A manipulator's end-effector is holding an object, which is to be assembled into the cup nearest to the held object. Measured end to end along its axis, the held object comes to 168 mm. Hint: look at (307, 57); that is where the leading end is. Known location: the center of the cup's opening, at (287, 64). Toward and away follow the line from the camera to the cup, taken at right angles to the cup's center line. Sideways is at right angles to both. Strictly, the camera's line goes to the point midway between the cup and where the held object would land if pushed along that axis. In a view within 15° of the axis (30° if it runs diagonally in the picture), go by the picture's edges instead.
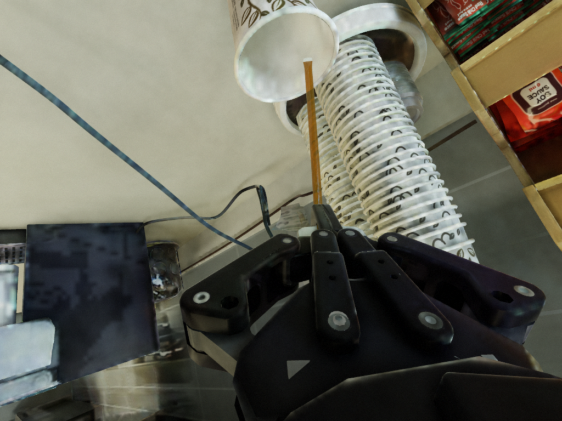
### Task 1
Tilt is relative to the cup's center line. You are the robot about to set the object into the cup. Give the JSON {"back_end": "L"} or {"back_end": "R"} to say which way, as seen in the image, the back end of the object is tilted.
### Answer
{"back_end": "L"}
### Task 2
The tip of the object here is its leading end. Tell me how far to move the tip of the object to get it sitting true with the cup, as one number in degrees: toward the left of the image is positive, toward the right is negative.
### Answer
14°
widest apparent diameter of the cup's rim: 105 px
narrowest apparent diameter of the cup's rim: 78 px
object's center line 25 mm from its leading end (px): (309, 83)
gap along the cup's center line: 4 mm
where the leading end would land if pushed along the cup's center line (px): (306, 54)
